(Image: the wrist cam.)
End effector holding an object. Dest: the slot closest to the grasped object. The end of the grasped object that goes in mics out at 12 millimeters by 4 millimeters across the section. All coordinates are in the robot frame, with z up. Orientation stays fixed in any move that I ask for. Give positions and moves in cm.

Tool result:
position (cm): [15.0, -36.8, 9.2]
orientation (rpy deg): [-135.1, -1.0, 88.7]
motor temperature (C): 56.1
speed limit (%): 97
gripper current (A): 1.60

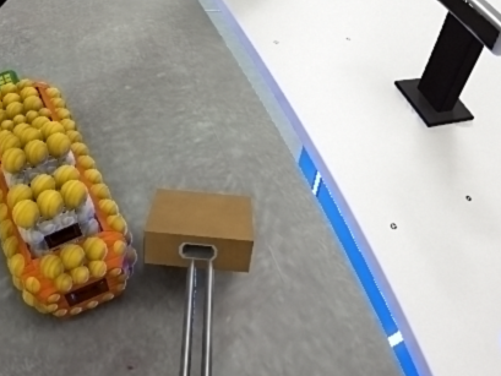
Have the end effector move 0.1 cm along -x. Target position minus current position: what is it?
[-0.1, 0.0, 0.0]
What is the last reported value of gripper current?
1.60 A
